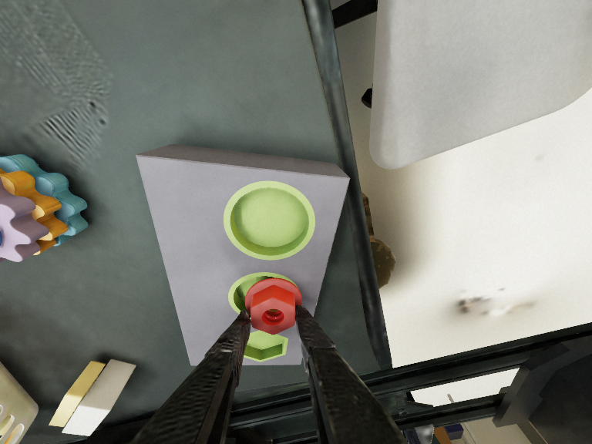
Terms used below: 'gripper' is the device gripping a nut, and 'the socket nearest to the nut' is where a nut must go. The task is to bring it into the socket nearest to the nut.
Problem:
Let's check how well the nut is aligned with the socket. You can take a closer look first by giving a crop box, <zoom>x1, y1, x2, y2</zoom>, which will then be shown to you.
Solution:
<zoom>180, 240, 320, 380</zoom>
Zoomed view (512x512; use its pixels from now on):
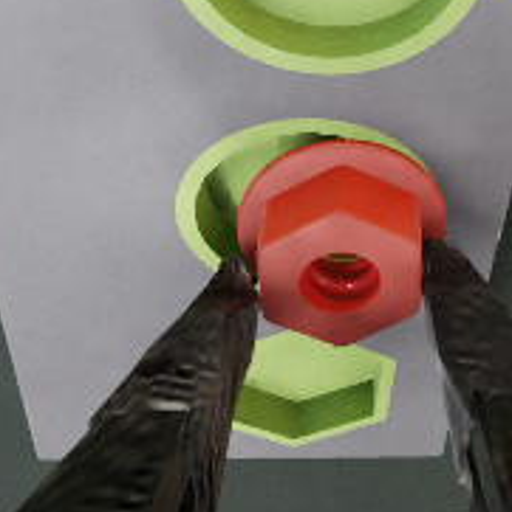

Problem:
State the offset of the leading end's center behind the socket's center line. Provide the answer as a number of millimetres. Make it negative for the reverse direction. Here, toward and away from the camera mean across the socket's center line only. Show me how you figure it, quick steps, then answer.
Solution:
Leading end at [343, 220], socket at [310, 215]
Gap along the axis ≈ 2.2 mm
Pushed straight in, it lands at [343, 209]
Its miss has a component of 6.7 px toward the viewer
Scale that way ≈ 3.99 px/mm
Offset = 6.7 / 3.99 = 1.7 mm
So: -1.7

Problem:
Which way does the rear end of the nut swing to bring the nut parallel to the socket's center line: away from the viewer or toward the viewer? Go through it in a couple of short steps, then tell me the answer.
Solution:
Leading end at [343, 220]
10 mm back along its center line: [341, 268]
If it were straight, that would be at [341, 274]
The difference has a component of 5.5 px toward the viewer
At about 4.13 px/mm, that's 5.5 / 4.13 = 1.3 mm
Its rear end leans asin(1.3 / 10) = 7° that way, so its leading end points away from the viewer
So: away

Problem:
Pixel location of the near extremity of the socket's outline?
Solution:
[314, 133]

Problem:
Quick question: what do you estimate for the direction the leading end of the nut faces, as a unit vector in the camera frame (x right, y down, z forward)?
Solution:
[-0.07, -0.37, 0.93]

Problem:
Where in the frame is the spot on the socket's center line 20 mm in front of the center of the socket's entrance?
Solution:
[300, 329]

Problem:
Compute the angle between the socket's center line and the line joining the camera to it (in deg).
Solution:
51
